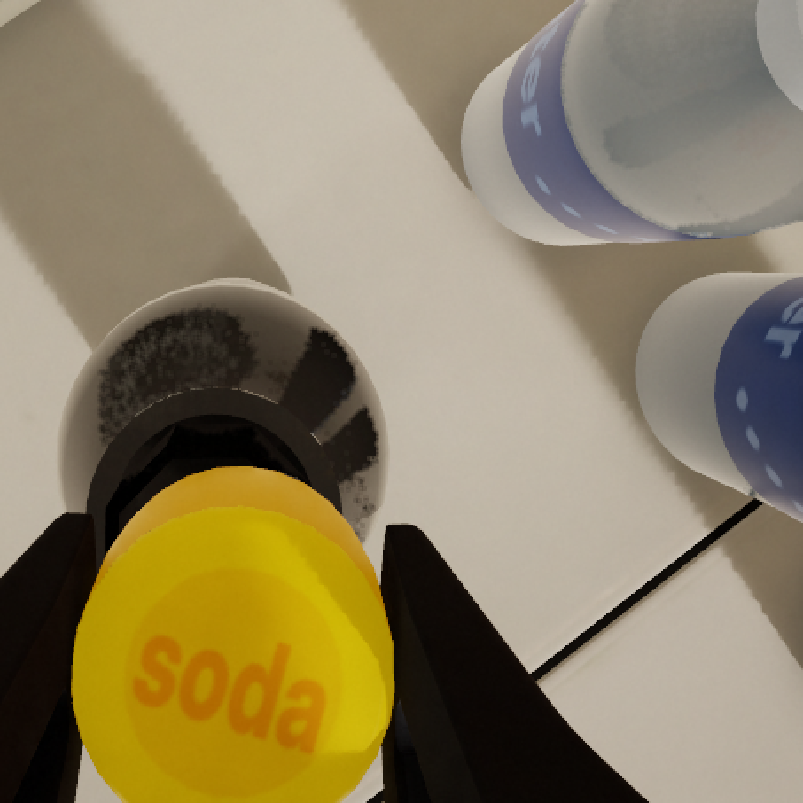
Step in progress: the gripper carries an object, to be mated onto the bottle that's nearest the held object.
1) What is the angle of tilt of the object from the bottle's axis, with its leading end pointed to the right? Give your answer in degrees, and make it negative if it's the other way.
+1
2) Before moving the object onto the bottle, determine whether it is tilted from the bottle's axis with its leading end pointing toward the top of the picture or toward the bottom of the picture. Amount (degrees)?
1° up
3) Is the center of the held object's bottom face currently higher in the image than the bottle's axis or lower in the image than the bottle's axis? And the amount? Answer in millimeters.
5 mm lower
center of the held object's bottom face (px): (238, 606)
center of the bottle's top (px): (209, 552)
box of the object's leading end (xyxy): [101, 466, 374, 751]
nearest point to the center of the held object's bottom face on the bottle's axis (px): (208, 558)
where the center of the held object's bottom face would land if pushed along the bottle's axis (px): (238, 599)
